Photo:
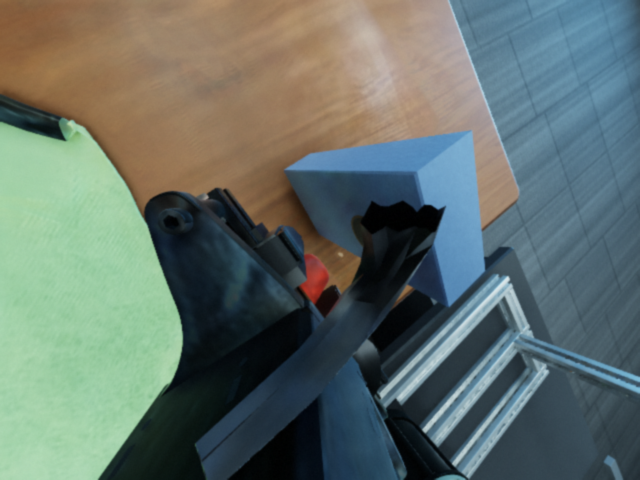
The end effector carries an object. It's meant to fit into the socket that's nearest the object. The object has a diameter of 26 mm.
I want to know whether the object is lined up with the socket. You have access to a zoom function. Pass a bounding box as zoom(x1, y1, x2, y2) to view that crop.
zoom(280, 180, 430, 330)
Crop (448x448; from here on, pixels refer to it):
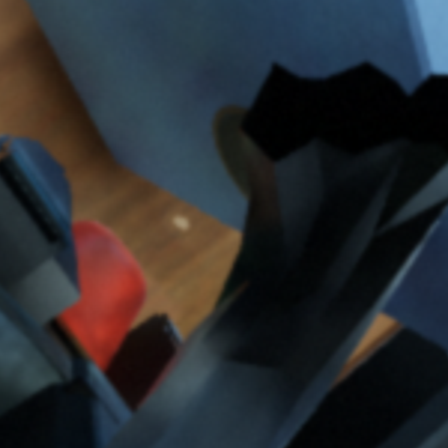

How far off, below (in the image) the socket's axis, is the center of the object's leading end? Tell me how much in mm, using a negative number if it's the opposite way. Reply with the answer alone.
-6.6

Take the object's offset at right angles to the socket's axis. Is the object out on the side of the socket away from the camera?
Yes
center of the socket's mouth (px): [274, 182]
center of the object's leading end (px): [124, 250]
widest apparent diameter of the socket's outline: 171 px
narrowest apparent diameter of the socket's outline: 69 px
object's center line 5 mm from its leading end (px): [101, 269]
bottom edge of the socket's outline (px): [329, 248]
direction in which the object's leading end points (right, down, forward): [0.77, -0.59, 0.24]
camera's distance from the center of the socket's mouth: 11.2 cm
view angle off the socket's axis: 66°
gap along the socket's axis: 26.2 mm
